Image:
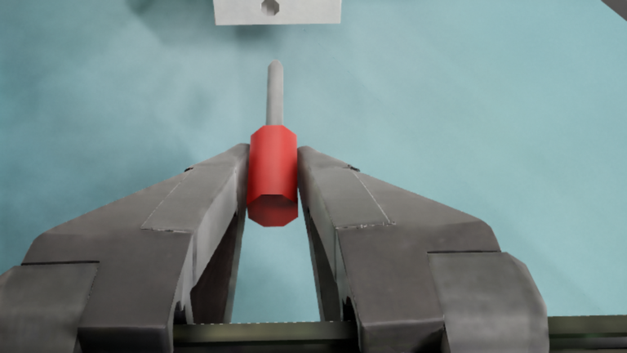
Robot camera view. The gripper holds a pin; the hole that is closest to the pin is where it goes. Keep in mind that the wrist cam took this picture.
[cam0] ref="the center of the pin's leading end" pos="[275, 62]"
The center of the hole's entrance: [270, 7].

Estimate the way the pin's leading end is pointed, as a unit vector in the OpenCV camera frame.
[-0.03, -0.73, 0.68]
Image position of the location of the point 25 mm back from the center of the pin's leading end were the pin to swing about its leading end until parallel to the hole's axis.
[275, 108]
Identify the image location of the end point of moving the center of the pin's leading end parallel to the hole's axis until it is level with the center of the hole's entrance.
[275, 27]
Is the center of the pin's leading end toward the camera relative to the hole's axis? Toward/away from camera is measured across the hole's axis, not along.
no
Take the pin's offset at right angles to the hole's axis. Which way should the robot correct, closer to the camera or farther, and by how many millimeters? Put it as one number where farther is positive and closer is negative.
-7.8 mm
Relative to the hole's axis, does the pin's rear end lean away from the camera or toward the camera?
away
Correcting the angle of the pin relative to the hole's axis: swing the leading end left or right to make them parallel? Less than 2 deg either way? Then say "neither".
neither
